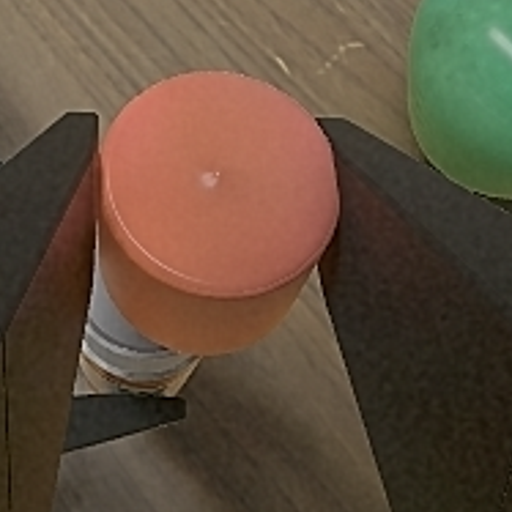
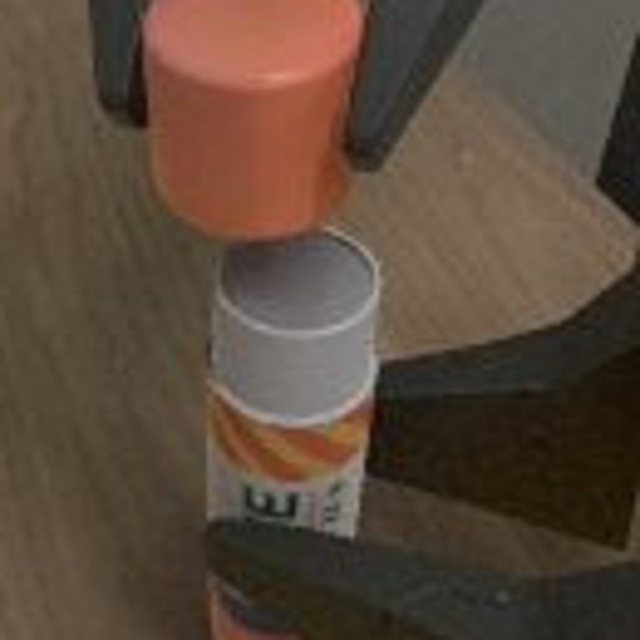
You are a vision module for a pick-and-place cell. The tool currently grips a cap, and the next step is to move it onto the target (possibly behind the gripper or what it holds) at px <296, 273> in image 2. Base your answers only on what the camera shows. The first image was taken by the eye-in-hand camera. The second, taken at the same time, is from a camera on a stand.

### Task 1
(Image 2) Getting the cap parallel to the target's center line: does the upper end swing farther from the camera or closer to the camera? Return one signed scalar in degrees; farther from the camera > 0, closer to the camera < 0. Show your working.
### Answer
Bottom at (255, 167)
20 mm back along its center line: (253, 46)
If it were straight, that would be at (257, 38)
The difference has a component of 7.8 px closer to the camera
At about 4.03 px/mm, that's 7.8 / 4.03 = 1.9 mm
Its upper end leans asin(1.9 / 20) = 5° that way, so its bottom points farther from the camera
Answer: 5

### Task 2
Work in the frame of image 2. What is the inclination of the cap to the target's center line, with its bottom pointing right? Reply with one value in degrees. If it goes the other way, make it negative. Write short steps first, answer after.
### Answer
Bottom at (255, 167)
20 mm back along its center line: (253, 46)
If it were straight, that would be at (257, 38)
The difference has a component of 3.4 px left
At about 8.09 px/mm, that's 3.4 / 8.09 = 0.4 mm
Its upper end leans asin(0.4 / 20) = 1° that way, so its bottom points right
Answer: 1

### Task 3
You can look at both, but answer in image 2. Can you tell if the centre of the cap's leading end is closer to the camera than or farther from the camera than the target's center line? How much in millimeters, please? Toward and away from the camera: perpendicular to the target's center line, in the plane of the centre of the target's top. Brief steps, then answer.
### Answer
Image 2: bottom at (255, 167), target at (296, 273)
Image 1: bottom at (200, 249), target at (146, 273)
Let g be the gap along the axis, d the offset away from image 2's camera, and s the offset to the right in image 2
s ≈ -6.3 mm
In image 2 it looks 14.1 mm out along the axis: 0.74 g + 0.67 d + 0.02 s = 14.1
In image 1 it looks 4.4 mm out along the axis: 0.21 g - 0.9 d - 0.37 s = 4.4
Solving: g = 17.6 mm, d = 1.8 mm
Answer: Farther, 1.8 mm

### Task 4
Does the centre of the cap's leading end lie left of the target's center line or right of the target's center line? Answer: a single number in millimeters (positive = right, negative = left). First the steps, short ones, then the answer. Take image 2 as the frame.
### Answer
Bottom at (255, 167), target at (296, 273)
Gap along the axis ≈ 17.6 mm
Pushed straight on, it lands at (253, 263)
Its miss has a component of 43.3 px left
Scale that way ≈ 6.83 px/mm
Offset = 43.3 / 6.83 = 6.3 mm
Answer: -6.3
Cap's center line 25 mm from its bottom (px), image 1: (219, 171)
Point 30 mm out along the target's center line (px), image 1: (154, 220)
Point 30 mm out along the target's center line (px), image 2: (305, 99)
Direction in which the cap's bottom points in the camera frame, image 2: [0.02, 0.72, 0.69]
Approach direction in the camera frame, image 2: [-0.01, 0.79, 0.62]
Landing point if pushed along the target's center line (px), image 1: (190, 276)

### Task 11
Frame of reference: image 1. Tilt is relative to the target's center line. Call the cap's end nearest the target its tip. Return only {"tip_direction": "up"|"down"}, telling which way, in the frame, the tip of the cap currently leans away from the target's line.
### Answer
{"tip_direction": "down"}

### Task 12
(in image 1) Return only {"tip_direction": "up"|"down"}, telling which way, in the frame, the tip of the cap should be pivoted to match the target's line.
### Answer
{"tip_direction": "up"}
